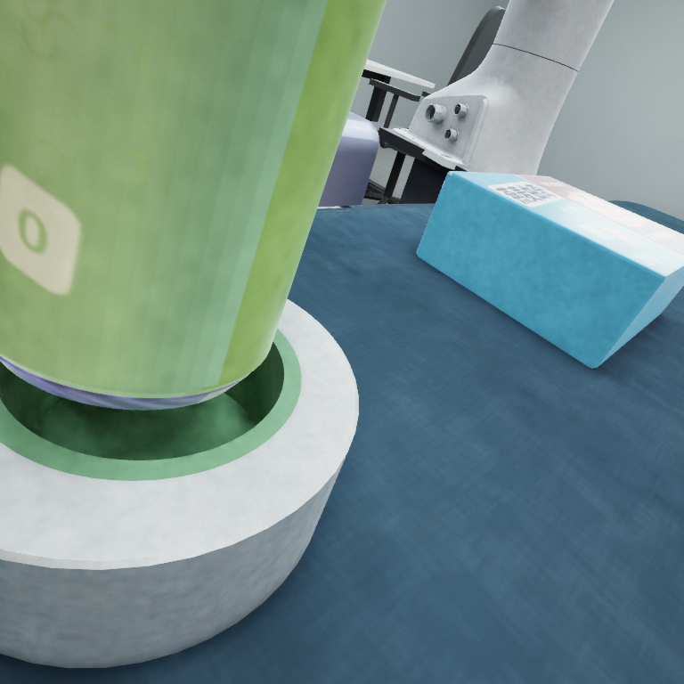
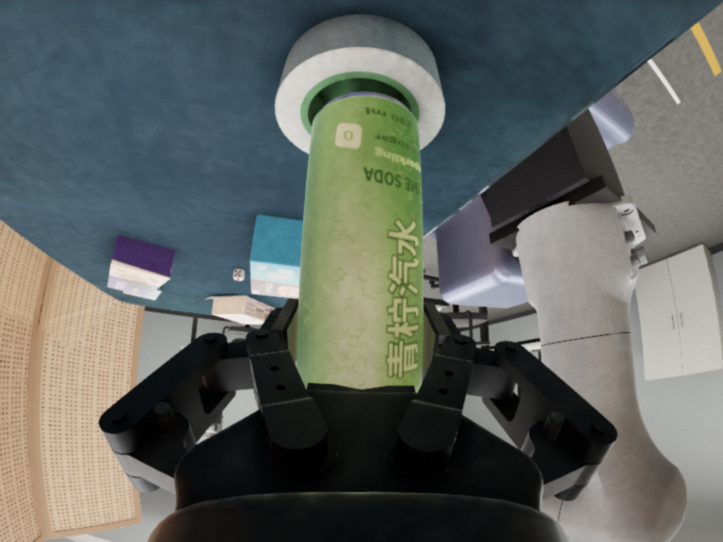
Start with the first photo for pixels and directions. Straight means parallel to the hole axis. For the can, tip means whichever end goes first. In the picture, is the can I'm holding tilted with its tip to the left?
Yes

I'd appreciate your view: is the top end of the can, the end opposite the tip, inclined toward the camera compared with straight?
No

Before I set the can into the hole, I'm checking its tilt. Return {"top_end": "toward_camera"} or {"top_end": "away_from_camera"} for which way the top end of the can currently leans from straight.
{"top_end": "away_from_camera"}

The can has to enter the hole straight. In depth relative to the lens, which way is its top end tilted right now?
Away from the lens

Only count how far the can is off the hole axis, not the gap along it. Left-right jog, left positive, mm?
-5 mm
